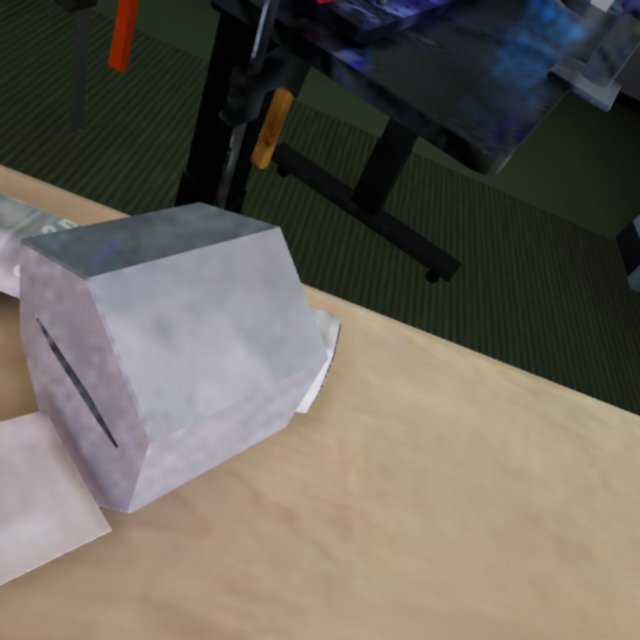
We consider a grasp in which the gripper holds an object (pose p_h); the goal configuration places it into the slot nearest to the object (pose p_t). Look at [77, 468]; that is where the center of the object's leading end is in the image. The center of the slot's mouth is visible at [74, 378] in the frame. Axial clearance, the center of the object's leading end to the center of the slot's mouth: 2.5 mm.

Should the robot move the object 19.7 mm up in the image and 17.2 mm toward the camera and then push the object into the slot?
Not yet. Swing the object's back end 5° down in the image and 12° away from the camera, pivoting on its leading end. Then make that move, and slide it straight in.
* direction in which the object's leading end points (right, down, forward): [0.60, -0.15, 0.78]
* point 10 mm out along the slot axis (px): [29, 395]
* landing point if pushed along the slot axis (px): [87, 463]
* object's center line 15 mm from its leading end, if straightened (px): [13, 498]
